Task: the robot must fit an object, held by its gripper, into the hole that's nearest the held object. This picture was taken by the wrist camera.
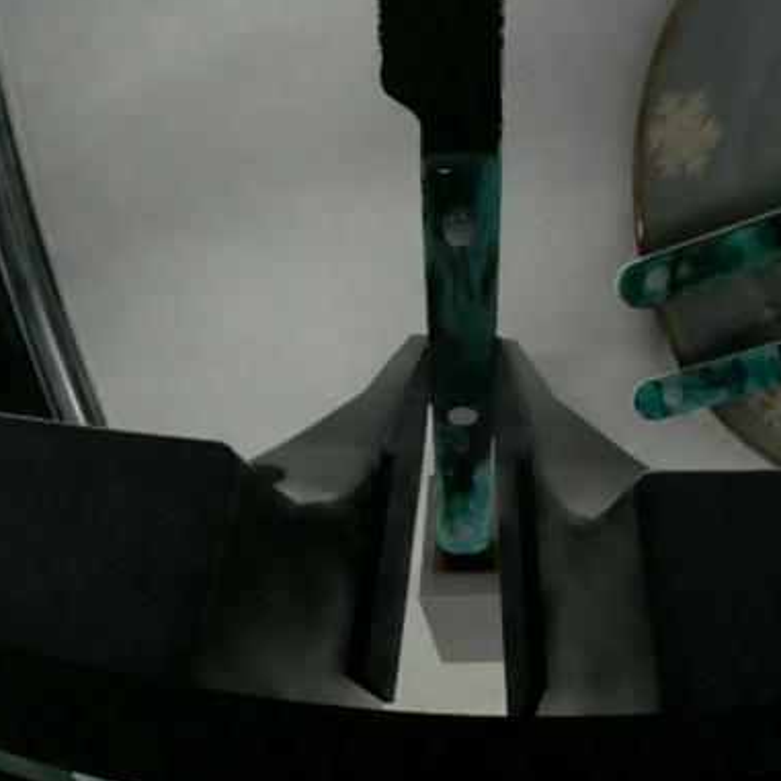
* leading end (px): [463, 542]
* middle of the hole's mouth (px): [467, 556]
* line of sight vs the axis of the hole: 32°
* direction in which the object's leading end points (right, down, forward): [0.00, 0.75, 0.66]
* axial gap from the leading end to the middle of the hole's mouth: 5 mm
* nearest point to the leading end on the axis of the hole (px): [465, 546]
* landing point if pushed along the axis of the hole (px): [466, 553]

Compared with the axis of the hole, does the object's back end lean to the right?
yes

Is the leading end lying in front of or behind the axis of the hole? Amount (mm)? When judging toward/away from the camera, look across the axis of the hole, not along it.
behind, 1 mm

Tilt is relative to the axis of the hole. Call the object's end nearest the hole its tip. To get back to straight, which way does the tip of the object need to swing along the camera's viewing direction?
Toward the camera

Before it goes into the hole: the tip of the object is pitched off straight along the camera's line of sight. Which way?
Away from the lens

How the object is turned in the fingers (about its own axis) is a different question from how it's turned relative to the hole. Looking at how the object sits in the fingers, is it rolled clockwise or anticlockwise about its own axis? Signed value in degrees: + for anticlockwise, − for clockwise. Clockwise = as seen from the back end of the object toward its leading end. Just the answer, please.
2
